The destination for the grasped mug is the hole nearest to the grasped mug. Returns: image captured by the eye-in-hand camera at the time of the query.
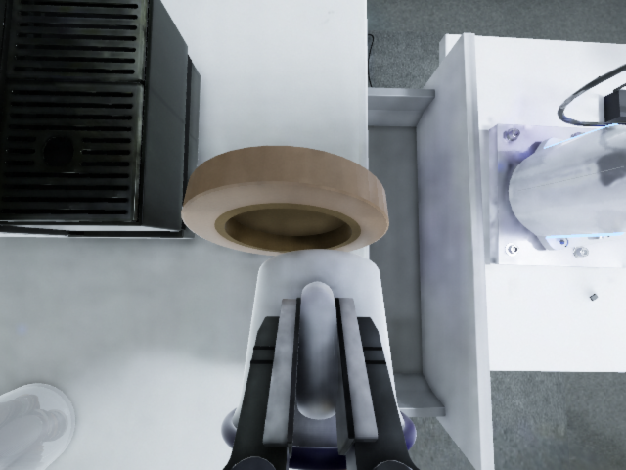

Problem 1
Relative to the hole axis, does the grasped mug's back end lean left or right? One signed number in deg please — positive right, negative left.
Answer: -1.0
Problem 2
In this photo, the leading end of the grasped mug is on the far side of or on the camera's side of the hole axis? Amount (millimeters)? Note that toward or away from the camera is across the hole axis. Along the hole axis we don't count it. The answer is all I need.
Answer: Far side, 10.8 mm
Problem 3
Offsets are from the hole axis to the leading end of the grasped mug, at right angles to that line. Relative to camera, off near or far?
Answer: Far
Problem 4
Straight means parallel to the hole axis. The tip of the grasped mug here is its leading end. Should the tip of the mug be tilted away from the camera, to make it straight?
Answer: No
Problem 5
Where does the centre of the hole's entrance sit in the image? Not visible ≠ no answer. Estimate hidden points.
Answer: (290, 235)
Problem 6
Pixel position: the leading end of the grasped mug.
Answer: (318, 269)
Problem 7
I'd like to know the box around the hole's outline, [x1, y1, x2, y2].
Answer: [224, 208, 352, 251]
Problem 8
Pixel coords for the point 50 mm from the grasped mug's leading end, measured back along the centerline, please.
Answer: (318, 352)
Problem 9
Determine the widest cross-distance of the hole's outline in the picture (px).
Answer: 127 px
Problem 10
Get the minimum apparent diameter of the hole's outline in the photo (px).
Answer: 43 px
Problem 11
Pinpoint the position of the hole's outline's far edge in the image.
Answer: (293, 251)
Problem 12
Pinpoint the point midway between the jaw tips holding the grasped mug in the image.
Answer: (316, 314)
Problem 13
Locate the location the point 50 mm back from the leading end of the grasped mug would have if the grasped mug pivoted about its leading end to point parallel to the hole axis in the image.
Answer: (318, 350)
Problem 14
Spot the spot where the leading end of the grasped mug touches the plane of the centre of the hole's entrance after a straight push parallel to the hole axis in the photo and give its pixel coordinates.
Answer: (318, 241)
